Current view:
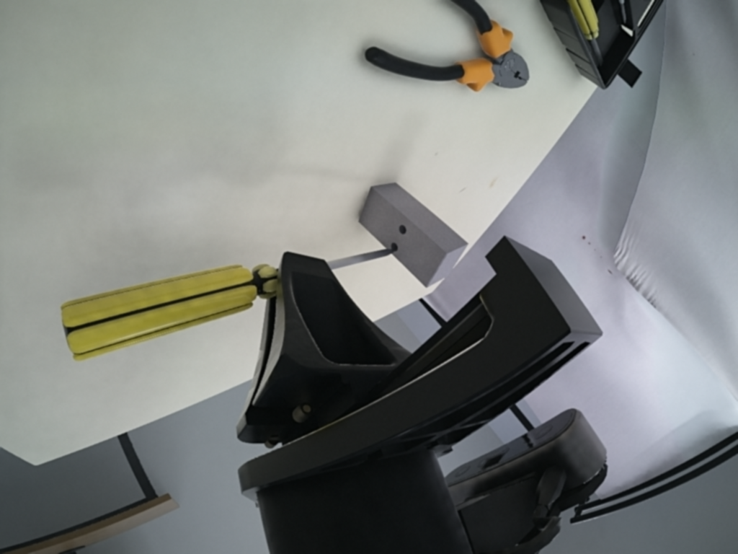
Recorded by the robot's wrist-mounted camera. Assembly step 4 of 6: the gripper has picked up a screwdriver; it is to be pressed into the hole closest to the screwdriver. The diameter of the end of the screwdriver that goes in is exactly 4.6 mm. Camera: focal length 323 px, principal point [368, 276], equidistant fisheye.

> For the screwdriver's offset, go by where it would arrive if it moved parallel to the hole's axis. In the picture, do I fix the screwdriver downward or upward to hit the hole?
Fix it upward in the picture.
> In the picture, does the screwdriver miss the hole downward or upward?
It misses downward in the picture.
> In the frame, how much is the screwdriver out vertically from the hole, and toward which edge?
2.0 mm, toward the bottom edge
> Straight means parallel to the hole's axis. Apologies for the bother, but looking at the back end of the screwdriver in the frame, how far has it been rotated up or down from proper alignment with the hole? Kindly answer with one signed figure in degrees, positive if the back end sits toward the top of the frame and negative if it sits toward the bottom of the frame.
+4°
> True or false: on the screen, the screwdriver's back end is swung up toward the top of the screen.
True
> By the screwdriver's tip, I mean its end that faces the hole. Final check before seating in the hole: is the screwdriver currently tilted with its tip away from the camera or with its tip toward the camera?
It is tilted with its tip 13° away from the camera.
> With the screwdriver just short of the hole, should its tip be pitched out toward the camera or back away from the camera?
Out toward the camera
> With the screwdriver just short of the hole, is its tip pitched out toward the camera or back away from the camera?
Back away from the camera
